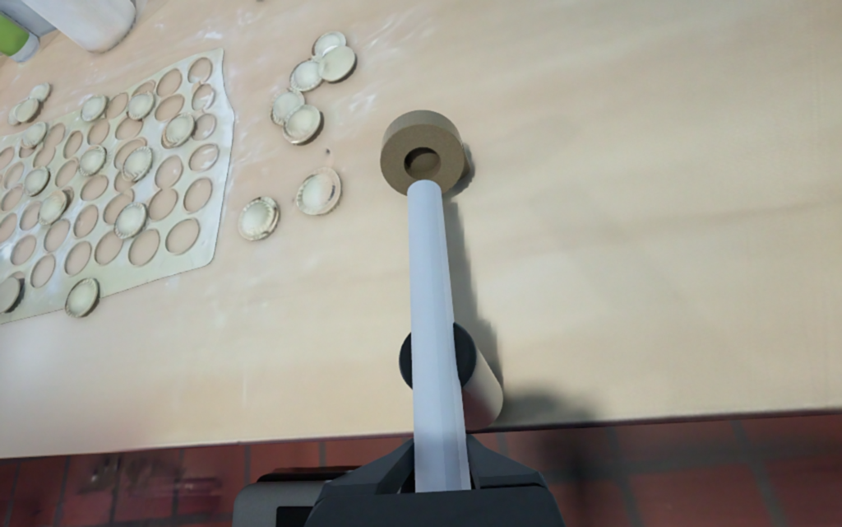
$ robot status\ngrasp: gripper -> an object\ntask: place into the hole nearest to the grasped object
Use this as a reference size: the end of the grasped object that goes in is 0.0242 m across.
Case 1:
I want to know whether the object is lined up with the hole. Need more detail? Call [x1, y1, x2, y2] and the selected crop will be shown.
[320, 110, 500, 290]
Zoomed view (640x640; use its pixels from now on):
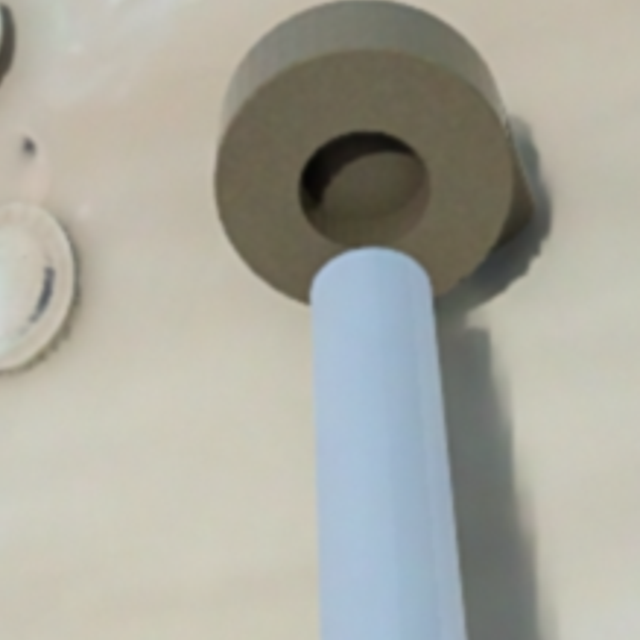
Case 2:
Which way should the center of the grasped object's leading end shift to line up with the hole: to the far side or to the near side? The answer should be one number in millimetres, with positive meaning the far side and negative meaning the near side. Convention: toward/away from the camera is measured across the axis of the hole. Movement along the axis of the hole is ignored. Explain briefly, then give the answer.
Leading end at (370, 292), hole at (364, 191)
Gap along the axis ≈ 33.4 mm
Pushed straight in, it lands at (366, 203)
Its miss has a component of 11.5 px to the far side
Scale that way ≈ 4.06 px/mm
Offset = 11.5 / 4.06 = 2.8 mm
Answer: -2.8
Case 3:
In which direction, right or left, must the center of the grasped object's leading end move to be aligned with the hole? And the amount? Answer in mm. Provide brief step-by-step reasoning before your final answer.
Leading end at (370, 292), hole at (364, 191)
Gap along the axis ≈ 33.4 mm
Pushed straight in, it lands at (366, 203)
Its miss has a component of 0.8 px right
Scale that way ≈ 4.57 px/mm
Offset = 0.8 / 4.57 = 0.2 mm
Answer: Left, 0.2 mm
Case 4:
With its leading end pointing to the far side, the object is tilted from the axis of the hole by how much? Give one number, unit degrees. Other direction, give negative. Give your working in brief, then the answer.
If it were straight, the object would be seen about 35° from end-on
It's seen about 44° from end-on
Its tail end leans 44 - 35 = 9° to the far side, so its leading end points to the near side
Answer: -9
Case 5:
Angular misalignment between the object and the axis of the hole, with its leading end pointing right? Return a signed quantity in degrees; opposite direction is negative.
-1
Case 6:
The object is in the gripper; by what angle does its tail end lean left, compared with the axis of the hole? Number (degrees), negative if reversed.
-1
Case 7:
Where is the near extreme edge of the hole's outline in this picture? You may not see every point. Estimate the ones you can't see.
(361, 130)
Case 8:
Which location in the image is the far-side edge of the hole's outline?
(367, 248)
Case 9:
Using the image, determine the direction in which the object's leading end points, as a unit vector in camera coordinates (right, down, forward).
[-0.04, -0.81, 0.58]
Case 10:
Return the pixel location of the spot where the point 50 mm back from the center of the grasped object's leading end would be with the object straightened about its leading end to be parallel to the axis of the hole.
(379, 458)
